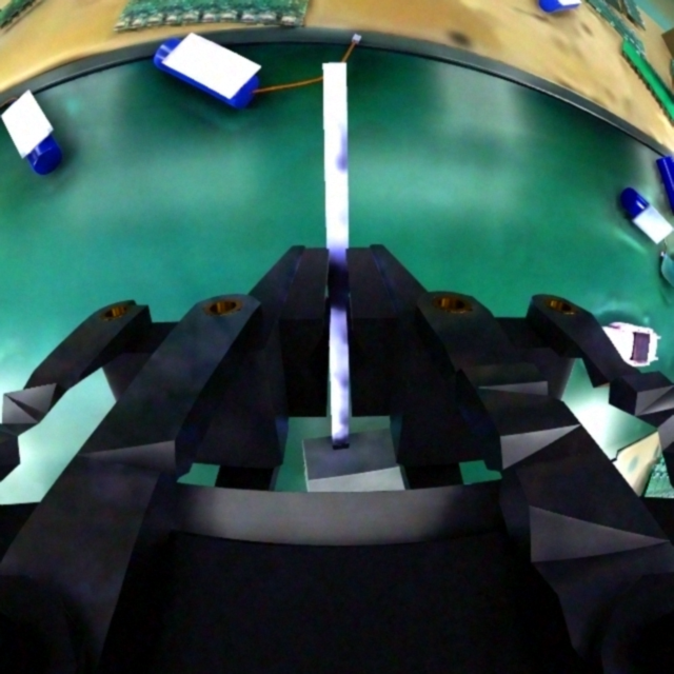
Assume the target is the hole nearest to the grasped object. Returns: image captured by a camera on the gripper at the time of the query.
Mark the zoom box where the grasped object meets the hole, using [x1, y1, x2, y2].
[290, 360, 400, 470]
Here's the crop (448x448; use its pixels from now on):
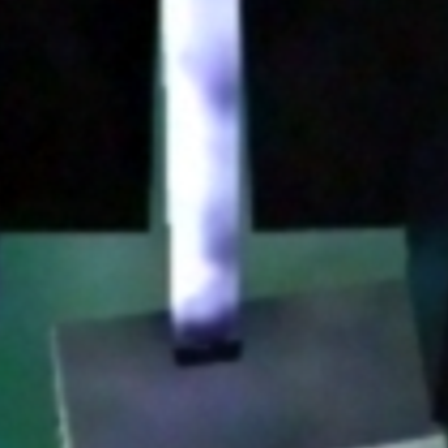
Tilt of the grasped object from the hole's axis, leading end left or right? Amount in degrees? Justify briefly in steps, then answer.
Leading end at [205, 331]
30 mm back along its center line: [202, 101]
If it were straight, that would be at [205, 101]
The difference has a component of 3.0 px left
At about 10.78 px/mm, that's 3.0 / 10.78 = 0.3 mm
Its tail end leans asin(0.3 / 30) = 1° that way, so its leading end points right
Final answer: Right, 1°
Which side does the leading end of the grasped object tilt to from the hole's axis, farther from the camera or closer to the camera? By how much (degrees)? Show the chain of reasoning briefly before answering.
If it were straight, the grasped object would be seen about 45° from end-on
It's seen about 45° from end-on
Its tail end leans 45 - 45 = 0°
Final answer: 0°
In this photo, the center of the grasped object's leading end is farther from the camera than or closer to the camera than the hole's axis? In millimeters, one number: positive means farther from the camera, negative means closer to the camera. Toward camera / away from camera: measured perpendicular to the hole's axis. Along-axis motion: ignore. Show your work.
Leading end at [205, 331], hole at [209, 353]
Gap along the axis ≈ 1.6 mm
Pushed straight in, it lands at [205, 341]
Its miss has a component of 12.1 px farther from the camera
Scale that way ≈ 6.75 px/mm
Offset = 12.1 / 6.75 = 1.8 mm
Final answer: 1.8
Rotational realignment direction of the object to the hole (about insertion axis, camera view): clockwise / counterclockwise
counterclockwise
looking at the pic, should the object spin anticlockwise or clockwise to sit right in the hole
anticlockwise
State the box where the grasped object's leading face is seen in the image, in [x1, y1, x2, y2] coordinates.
[173, 324, 236, 338]
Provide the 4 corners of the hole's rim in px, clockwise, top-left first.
[172, 349], [241, 340], [247, 358], [177, 368]
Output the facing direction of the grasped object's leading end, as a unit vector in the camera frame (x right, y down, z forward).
[0.01, 0.89, 0.46]
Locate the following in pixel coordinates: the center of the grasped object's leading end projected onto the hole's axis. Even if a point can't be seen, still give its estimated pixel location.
[209, 343]
